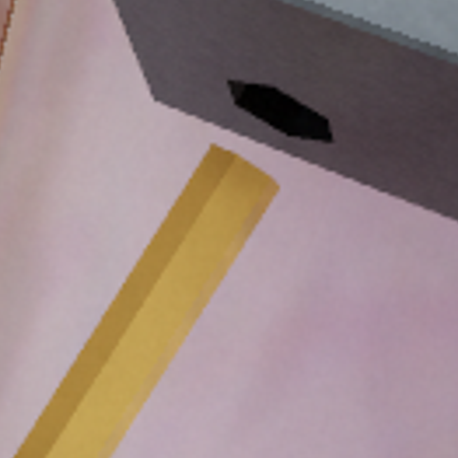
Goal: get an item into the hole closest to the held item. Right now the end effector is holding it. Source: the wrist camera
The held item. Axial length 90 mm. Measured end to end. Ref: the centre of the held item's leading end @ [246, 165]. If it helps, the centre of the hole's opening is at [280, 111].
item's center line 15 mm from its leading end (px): [143, 327]
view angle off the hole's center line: 71.0°
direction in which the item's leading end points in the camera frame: [0.54, -0.84, 0.08]
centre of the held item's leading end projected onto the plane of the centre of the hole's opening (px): [280, 99]
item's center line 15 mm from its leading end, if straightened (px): [160, 331]
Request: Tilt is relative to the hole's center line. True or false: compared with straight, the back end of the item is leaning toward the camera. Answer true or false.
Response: false
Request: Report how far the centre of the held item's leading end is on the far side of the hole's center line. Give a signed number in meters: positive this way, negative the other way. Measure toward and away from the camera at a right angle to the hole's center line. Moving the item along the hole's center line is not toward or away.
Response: -0.0027
